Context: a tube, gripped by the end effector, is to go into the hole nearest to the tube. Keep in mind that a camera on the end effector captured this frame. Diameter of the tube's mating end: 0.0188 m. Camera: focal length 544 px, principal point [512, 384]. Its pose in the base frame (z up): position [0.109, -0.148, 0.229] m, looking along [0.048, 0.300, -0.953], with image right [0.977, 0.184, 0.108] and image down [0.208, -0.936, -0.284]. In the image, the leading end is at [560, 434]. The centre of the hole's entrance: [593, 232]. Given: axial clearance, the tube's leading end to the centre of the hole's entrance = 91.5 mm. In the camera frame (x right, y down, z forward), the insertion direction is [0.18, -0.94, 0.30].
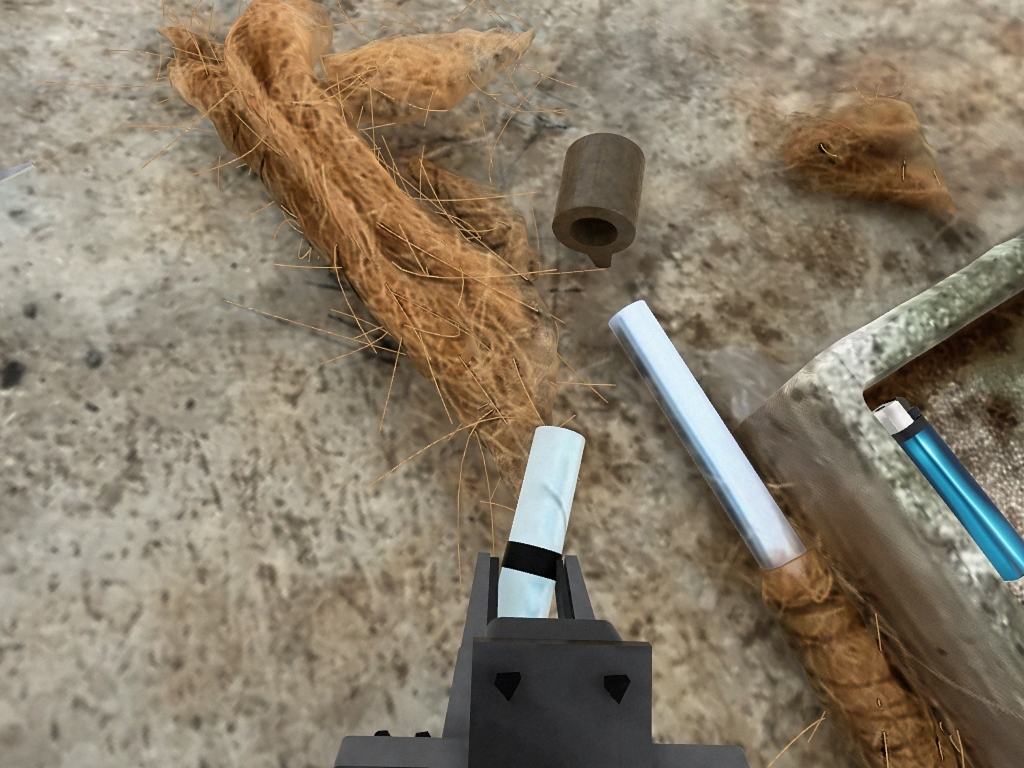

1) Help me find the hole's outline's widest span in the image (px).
49
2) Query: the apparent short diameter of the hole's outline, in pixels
29
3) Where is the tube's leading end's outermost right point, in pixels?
[585, 440]
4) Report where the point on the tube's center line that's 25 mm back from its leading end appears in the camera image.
[545, 499]
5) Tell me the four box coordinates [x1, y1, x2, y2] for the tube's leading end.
[536, 425, 585, 443]
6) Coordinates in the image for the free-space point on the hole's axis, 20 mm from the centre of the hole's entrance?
[586, 273]
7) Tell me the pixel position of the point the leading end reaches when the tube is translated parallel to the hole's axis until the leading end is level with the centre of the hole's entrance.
[594, 227]
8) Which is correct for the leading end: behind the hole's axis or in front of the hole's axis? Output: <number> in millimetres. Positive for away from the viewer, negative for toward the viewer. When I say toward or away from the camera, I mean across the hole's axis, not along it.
-3.9
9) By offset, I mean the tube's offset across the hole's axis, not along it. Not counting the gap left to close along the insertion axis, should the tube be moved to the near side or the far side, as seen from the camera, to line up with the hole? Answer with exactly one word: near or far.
far
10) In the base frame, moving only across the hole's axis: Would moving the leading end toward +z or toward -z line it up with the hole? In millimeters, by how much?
3.9 mm -z
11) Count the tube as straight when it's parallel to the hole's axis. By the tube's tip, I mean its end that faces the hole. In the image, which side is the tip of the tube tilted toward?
Right
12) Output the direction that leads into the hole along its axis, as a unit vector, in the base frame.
[0.00, 1.00, 0.00]
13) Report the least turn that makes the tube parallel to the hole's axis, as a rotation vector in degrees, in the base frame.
[2, 0, 4]
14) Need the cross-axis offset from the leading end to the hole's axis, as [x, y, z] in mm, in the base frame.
[0.5, 0.0, -3.9]
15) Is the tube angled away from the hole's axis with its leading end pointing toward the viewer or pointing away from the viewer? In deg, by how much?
3 degrees away
